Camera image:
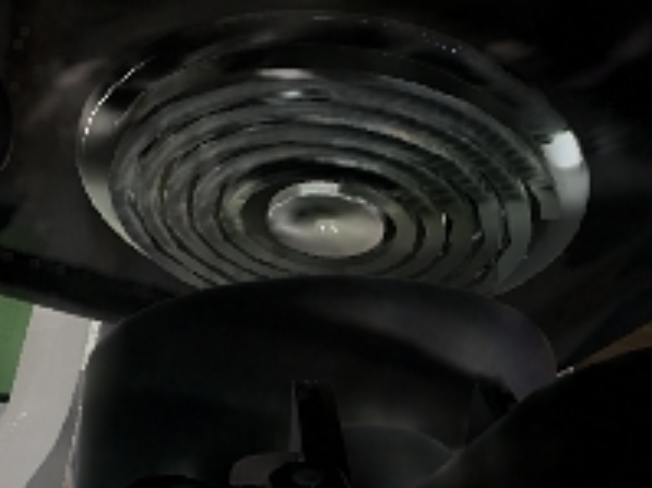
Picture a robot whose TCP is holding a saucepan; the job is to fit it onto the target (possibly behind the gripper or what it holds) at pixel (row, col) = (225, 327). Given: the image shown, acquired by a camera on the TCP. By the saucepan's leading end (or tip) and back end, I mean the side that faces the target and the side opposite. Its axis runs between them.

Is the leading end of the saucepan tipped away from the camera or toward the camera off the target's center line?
toward

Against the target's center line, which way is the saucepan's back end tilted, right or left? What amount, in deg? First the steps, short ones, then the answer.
Leading end at x=319, y=357
10 mm back along its center line: x=320, y=381
If it were straight, that would be at x=316, y=380
The difference has a component of 3.5 px right
At about 2.51 px/mm, that's 3.5 / 2.51 = 1.4 mm
Its back end leans asin(1.4 / 10) = 8° that way, so its leading end points left
Answer: right, 8 deg

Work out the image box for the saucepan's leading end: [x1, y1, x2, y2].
[107, 270, 530, 411]

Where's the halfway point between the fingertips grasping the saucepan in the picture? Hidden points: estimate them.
x=398, y=427

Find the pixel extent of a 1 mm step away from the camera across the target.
1.3

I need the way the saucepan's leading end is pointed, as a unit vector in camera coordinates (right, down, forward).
[0.01, -0.93, 0.37]

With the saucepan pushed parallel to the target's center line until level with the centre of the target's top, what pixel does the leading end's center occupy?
x=332, y=245
